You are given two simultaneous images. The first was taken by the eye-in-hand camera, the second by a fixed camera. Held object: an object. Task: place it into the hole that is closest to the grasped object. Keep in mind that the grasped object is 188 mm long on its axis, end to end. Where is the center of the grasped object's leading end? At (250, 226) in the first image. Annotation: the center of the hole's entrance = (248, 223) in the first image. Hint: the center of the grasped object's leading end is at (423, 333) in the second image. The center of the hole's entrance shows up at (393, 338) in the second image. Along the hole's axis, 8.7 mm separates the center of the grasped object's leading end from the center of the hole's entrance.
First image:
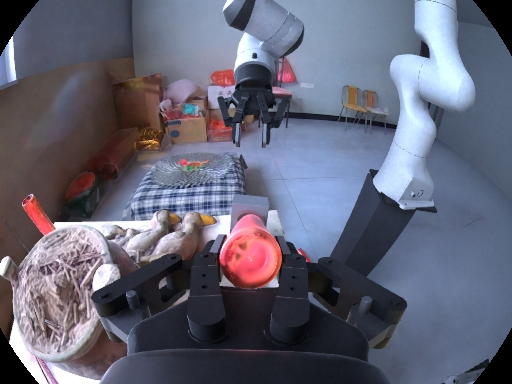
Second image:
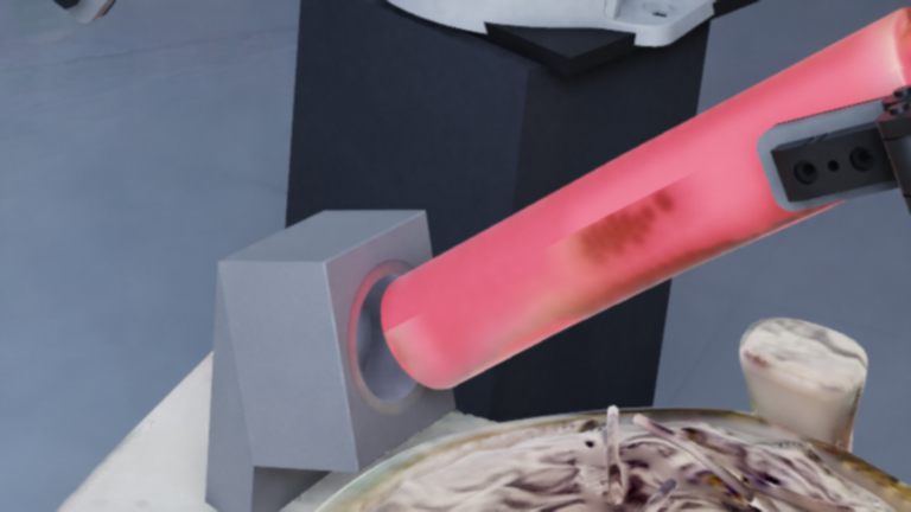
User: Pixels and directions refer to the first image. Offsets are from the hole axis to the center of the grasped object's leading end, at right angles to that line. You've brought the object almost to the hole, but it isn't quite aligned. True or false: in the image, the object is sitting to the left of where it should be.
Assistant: False
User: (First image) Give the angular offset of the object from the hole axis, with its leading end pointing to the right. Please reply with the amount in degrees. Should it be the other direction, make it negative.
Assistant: -0.2
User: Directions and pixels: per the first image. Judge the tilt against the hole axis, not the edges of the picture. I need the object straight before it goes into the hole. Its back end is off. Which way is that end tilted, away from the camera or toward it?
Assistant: Toward the camera.
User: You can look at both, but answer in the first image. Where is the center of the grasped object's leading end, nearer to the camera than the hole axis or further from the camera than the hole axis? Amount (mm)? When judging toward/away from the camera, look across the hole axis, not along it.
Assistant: 0.3 mm nearer
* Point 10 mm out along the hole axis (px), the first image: (248, 226)
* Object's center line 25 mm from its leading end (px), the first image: (251, 228)
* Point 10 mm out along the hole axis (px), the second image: (421, 339)
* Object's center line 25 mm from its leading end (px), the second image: (482, 302)
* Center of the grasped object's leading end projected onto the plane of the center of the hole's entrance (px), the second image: (399, 333)
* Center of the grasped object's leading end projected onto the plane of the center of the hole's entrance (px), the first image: (251, 223)
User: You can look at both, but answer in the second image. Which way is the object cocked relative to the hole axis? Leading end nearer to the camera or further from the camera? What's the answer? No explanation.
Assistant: Further
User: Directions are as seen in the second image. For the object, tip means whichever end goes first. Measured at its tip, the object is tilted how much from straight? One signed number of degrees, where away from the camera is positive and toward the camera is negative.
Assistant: +9.7°
